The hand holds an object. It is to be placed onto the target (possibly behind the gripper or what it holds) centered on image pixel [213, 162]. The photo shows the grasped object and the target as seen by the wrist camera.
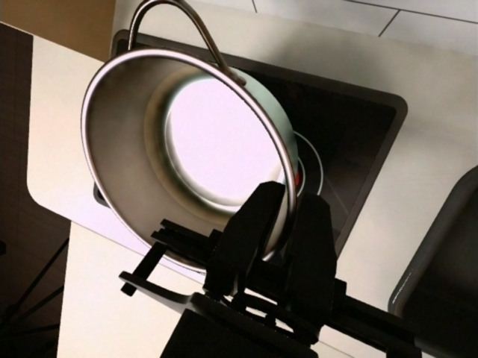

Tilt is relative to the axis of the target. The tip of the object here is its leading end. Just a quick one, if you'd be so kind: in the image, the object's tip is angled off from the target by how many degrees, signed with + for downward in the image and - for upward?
-15°
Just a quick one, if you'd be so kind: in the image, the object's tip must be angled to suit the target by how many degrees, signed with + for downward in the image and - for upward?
+15°
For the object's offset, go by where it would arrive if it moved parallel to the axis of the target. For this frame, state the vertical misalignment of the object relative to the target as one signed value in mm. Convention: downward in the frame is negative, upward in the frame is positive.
+7.2 mm
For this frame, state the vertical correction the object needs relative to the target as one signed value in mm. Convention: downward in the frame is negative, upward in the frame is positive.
-7.2 mm
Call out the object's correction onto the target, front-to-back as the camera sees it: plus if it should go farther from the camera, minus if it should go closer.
+28.7 mm
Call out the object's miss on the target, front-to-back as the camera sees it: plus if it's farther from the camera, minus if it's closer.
-28.7 mm
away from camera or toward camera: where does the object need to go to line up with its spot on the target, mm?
away from camera, 28.7 mm
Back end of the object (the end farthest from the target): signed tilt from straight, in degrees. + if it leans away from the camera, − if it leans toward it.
11°
